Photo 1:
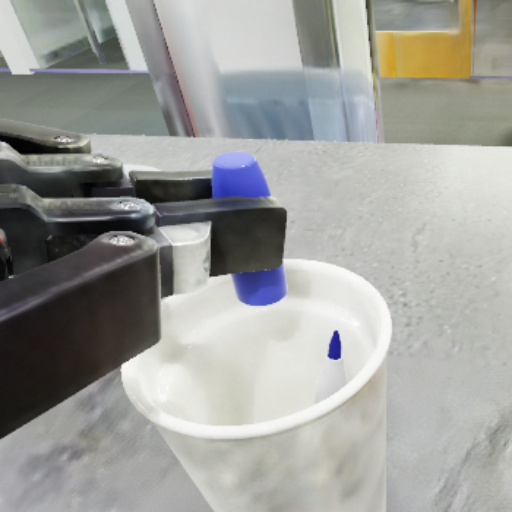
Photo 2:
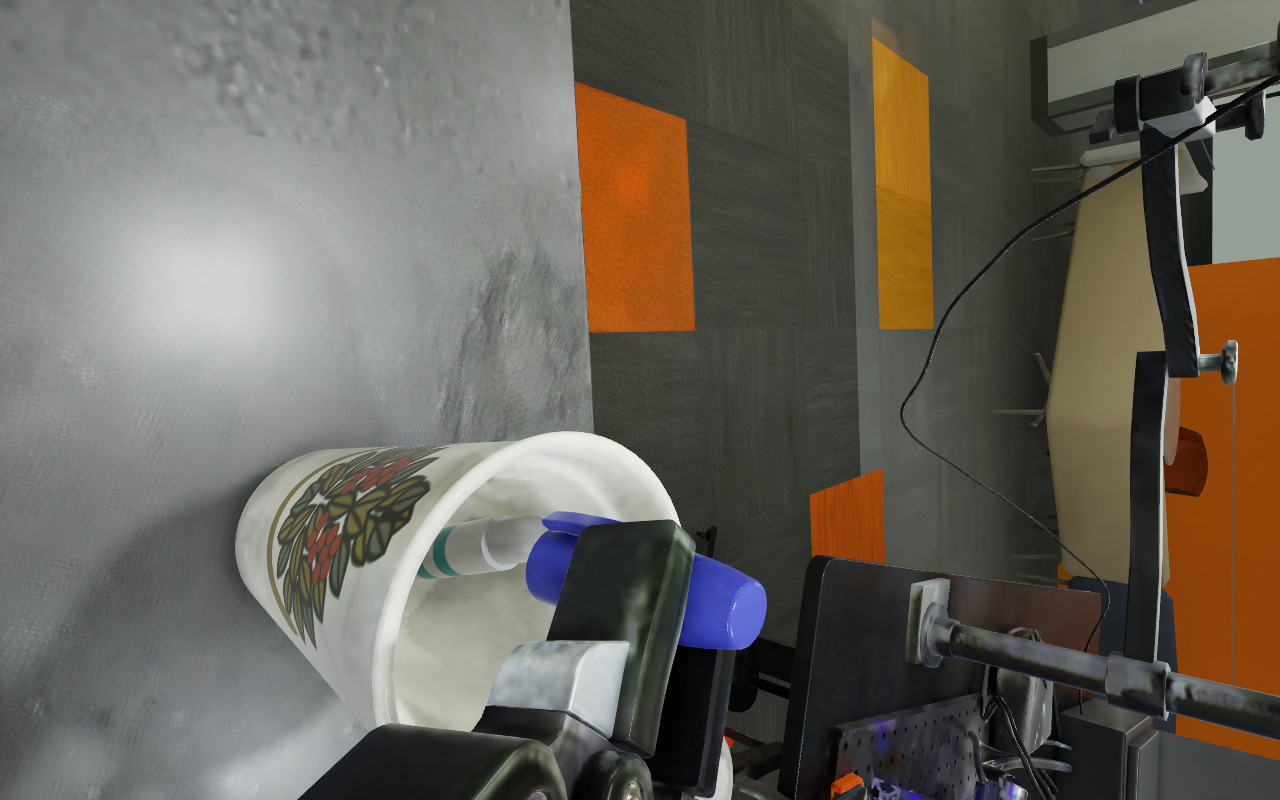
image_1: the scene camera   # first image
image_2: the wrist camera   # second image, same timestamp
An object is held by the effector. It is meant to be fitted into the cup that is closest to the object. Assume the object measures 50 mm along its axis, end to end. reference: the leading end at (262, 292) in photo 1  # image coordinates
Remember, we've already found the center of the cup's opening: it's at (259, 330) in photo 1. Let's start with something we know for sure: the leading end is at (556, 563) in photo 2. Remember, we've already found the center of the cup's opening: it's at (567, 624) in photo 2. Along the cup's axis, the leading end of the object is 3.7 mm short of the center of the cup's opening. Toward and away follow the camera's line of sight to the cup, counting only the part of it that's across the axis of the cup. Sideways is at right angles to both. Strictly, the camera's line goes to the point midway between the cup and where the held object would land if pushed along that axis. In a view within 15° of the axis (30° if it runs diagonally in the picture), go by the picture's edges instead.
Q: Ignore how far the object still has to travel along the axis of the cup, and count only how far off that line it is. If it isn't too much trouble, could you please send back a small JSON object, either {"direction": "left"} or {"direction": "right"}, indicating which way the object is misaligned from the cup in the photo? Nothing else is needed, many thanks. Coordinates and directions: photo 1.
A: {"direction": "right"}
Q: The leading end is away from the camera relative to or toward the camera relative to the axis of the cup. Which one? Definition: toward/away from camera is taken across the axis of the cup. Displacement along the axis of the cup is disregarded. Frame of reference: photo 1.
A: away
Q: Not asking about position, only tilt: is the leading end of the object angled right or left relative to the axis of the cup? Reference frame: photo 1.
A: left
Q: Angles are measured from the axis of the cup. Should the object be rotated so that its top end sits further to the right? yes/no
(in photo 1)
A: no
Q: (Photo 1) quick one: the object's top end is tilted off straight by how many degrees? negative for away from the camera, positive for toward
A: +3°
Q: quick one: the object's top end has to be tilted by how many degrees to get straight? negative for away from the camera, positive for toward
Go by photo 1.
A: -3°
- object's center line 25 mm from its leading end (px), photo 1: (249, 232)
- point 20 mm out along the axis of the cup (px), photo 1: (244, 282)
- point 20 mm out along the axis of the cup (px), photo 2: (626, 647)
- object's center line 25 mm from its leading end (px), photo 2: (640, 586)
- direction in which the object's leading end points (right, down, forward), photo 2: [-0.76, -0.02, 0.65]
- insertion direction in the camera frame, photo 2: [-0.71, -0.01, 0.70]
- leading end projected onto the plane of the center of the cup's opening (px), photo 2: (546, 560)
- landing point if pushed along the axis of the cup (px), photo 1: (264, 300)
